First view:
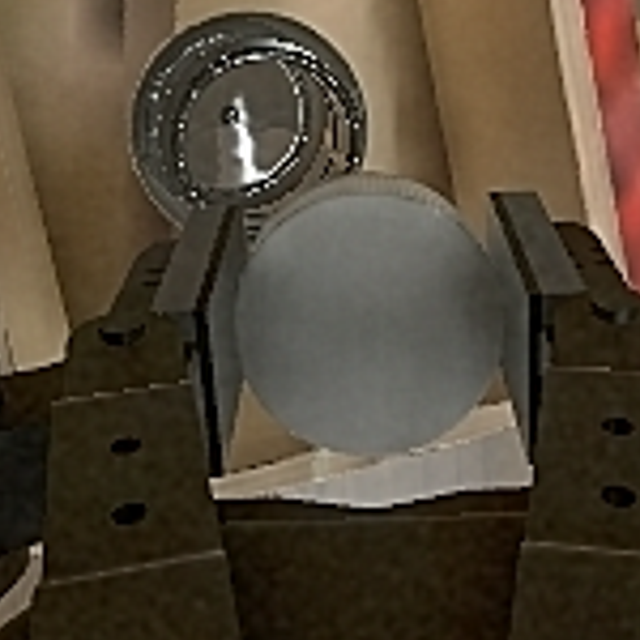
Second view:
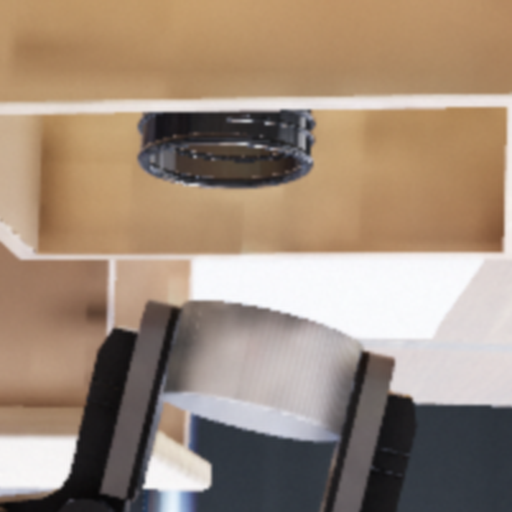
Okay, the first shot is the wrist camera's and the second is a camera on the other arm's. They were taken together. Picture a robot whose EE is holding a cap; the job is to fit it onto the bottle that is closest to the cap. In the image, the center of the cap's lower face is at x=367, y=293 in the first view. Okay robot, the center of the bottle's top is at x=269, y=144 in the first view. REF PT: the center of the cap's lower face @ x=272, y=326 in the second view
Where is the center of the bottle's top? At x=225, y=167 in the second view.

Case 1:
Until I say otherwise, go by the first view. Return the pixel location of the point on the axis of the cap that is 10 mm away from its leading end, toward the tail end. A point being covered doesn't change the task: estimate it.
x=367, y=310
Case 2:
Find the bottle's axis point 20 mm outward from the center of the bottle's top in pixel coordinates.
x=285, y=156
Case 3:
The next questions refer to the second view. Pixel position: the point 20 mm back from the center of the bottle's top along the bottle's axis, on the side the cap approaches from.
x=221, y=275
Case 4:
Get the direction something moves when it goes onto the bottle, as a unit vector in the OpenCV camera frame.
[0.03, -1.00, 0.02]
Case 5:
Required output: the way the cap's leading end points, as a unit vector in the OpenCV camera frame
[0.23, -0.97, 0.01]
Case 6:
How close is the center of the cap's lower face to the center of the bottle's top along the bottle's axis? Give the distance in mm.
26 mm
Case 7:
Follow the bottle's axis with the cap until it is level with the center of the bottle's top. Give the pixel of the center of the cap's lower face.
x=276, y=197
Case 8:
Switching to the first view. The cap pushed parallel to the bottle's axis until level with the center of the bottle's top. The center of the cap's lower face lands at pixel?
x=336, y=260
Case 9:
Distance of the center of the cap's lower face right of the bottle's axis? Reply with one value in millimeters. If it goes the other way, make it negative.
11
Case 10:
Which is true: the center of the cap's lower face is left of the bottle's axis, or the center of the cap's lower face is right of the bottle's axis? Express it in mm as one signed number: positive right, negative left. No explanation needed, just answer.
11
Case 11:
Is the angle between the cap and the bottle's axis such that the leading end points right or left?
Right
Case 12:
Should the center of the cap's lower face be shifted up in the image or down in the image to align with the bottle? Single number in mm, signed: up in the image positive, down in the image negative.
20
